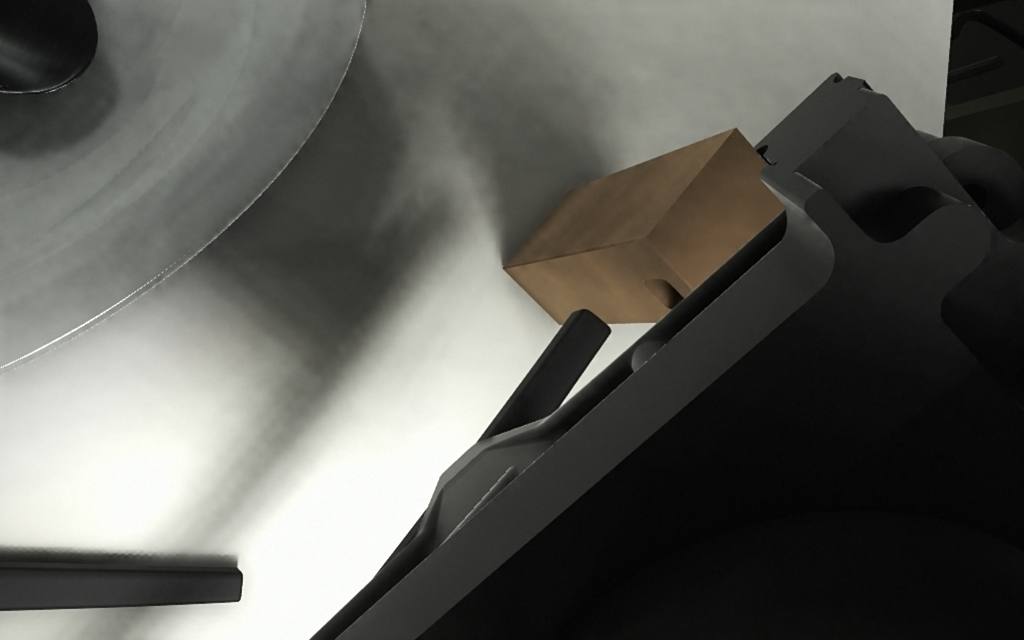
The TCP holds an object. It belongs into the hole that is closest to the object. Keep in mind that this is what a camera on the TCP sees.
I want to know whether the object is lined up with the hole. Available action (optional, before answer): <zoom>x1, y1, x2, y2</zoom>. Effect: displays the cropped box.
<zoom>450, 190, 750, 490</zoom>
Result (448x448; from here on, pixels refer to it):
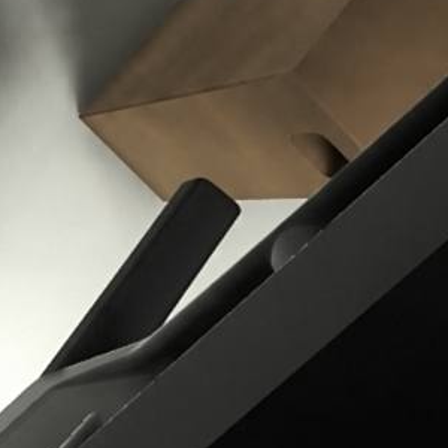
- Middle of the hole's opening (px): (323, 156)
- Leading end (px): (213, 194)
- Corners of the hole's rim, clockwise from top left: (284, 135), (321, 131), (364, 177), (325, 179)
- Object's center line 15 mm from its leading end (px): (158, 270)
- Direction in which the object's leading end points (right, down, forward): [0.58, -0.77, 0.26]
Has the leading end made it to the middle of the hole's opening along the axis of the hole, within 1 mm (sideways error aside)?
No
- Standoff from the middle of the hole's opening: 1.56 cm
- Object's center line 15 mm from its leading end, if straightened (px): (154, 267)
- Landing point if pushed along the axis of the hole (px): (273, 121)
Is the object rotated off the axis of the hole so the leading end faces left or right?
Left
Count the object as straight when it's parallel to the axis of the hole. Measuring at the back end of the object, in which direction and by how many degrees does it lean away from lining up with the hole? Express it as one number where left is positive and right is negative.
-3°
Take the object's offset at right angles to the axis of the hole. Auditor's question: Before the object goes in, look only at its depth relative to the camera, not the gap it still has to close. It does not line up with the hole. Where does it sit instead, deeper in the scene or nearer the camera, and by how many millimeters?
Deeper in the scene, 1.5 mm
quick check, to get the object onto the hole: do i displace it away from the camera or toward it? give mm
toward the camera, 1.5 mm
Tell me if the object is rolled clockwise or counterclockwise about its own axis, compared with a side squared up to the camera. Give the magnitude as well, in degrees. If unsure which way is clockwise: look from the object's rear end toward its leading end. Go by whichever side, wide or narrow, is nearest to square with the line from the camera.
14° clockwise
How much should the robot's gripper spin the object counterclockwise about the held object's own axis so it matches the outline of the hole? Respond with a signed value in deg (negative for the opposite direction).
-7
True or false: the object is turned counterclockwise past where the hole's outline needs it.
True
